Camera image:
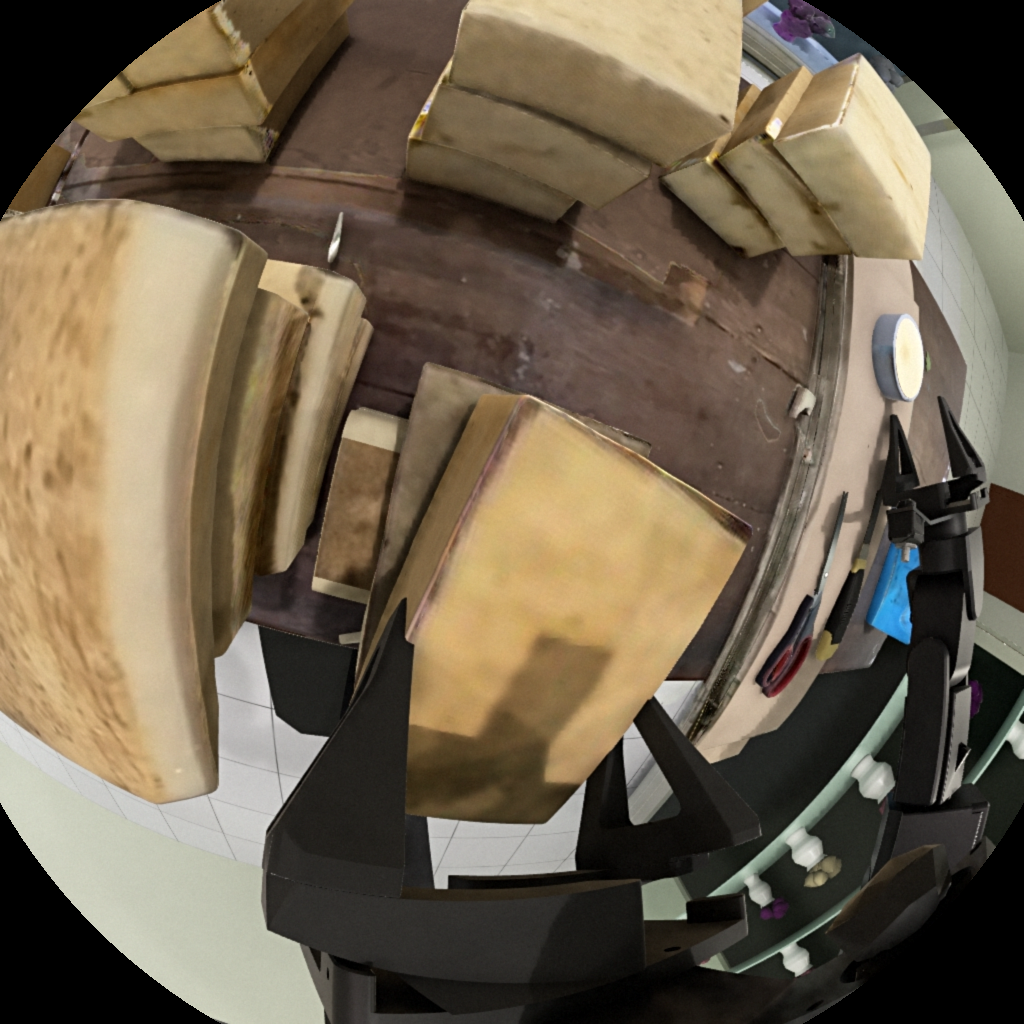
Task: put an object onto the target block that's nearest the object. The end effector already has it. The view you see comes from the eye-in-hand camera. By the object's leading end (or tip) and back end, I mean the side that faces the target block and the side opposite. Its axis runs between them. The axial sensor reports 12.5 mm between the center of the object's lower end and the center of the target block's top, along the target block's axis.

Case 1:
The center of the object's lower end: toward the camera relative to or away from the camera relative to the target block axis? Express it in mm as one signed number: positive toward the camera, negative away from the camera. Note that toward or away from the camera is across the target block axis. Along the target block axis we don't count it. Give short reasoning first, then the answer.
Leading end at [503, 609], target block at [488, 580]
Gap along the axis ≈ 12.5 mm
Pushed straight on, it lands at [497, 594]
Its miss has a component of 15.5 px away from the camera
Scale that way ≈ 2.14 px/mm
Offset = 15.5 / 2.14 = 7.2 mm
Final answer: -7.2
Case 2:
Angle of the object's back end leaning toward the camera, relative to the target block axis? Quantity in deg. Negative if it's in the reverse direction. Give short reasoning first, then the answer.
Leading end at [503, 609]
30 mm back along its center line: [524, 655]
If it were straight, that would be at [521, 656]
The difference has a component of 0.4 px toward the camera
At about 2.35 px/mm, that's 0.4 / 2.35 = 0.2 mm
Its back end leans asin(0.2 / 30) = 0° that way
Final answer: 0
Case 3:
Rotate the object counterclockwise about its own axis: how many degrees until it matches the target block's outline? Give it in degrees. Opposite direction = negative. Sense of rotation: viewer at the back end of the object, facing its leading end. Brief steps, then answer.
Across its leading end, its midline runs from [436, 731] to [588, 444]
Matched to the target block, that would run from [456, 734] to [565, 433]
So it's rolled about 8° clockwise
Final answer: 8
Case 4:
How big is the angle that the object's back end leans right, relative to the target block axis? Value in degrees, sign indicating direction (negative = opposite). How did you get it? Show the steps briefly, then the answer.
Leading end at [503, 609]
30 mm back along its center line: [524, 655]
If it were straight, that would be at [521, 656]
The difference has a component of 4.0 px right
At about 3.13 px/mm, that's 4.0 / 3.13 = 1.3 mm
Its back end leans asin(1.3 / 30) = 2° that way, so its leading end points left
Final answer: 2
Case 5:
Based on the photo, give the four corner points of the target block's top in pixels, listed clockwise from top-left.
[425, 359], [654, 443], [533, 719], [344, 692]
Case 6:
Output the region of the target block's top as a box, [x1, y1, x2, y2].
[344, 359, 654, 719]
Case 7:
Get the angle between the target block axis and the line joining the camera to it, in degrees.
29°
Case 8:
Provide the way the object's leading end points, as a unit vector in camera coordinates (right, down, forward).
[-0.25, -0.28, 0.93]
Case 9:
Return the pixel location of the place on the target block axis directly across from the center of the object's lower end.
[493, 595]
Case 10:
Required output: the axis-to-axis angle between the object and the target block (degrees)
2°
